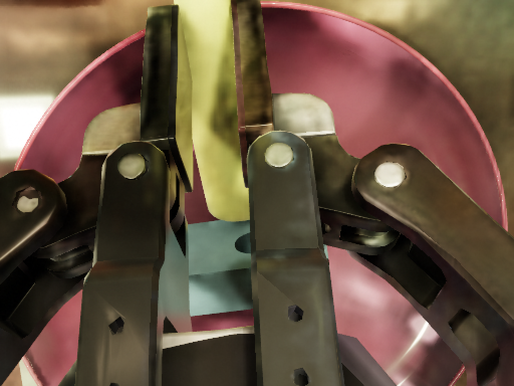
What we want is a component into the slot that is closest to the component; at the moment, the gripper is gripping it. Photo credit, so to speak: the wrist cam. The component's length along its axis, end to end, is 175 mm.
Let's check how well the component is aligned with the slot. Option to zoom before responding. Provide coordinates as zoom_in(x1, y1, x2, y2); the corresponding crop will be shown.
zoom_in(80, 0, 400, 320)
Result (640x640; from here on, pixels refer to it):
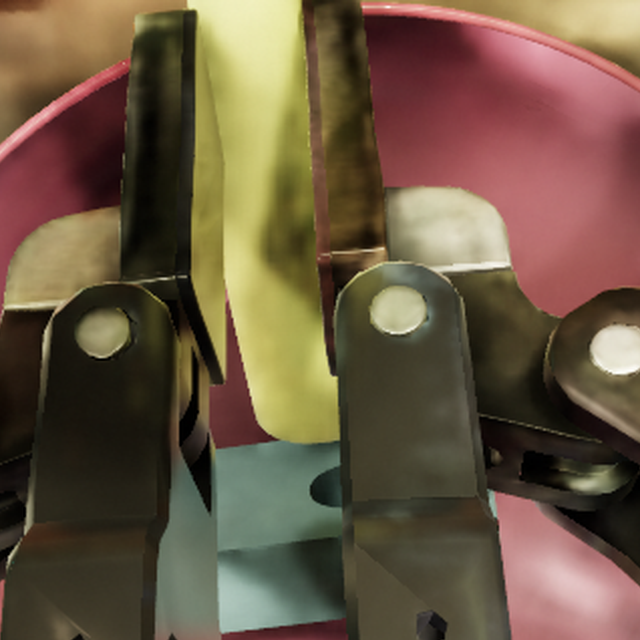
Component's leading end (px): (321, 436)
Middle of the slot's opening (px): (373, 481)
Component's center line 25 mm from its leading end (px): (304, 337)
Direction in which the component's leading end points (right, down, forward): [0.08, 0.63, 0.77]
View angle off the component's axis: 37°
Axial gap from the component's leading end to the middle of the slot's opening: 3.0 mm
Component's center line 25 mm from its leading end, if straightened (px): (293, 332)
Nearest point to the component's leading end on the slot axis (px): (370, 470)
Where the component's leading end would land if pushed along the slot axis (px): (324, 447)

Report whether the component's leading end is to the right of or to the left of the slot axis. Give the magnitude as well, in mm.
6.4 mm left

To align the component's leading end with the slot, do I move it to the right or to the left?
Right

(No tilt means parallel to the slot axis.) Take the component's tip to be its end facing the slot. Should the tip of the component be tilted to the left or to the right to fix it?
The tip should be tilted to the right.

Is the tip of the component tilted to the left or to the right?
The tip is tilted to the left.

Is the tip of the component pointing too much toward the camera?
No

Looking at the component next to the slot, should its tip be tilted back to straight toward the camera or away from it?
Its tip should be tilted back toward the camera.

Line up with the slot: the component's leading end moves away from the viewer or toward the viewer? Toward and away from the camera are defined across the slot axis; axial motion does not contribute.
Toward

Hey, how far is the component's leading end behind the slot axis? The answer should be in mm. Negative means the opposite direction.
9.8
